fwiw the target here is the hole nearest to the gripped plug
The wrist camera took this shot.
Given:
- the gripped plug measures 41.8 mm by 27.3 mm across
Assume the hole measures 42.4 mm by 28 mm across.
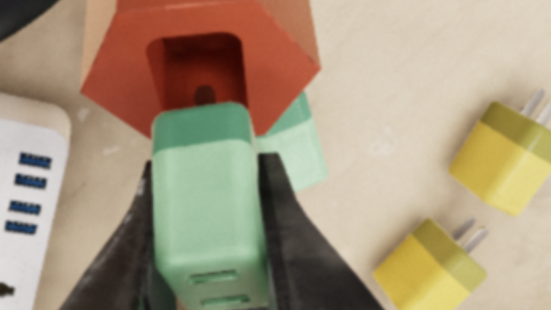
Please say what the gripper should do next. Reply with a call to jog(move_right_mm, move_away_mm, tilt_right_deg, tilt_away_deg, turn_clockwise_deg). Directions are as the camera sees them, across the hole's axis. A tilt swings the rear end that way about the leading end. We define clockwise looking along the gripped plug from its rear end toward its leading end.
jog(-2.3, -3.4, 0, -1, 5)
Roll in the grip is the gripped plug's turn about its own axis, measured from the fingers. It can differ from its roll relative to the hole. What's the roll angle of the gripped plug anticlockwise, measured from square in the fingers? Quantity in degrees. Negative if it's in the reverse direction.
+5
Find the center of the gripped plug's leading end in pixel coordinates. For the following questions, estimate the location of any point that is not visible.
(208, 98)
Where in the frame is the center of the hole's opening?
(200, 82)
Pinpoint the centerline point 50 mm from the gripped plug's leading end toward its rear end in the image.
(216, 247)
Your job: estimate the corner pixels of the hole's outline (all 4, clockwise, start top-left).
(141, 39), (240, 30), (249, 118), (166, 126)
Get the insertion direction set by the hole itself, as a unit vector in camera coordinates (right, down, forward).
[-0.07, -0.83, 0.55]
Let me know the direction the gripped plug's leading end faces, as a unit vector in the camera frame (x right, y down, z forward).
[-0.08, -0.84, 0.53]
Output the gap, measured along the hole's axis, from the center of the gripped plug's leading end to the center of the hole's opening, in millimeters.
3.9 mm
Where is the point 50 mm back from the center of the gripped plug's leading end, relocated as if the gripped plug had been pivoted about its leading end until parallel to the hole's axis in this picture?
(216, 246)
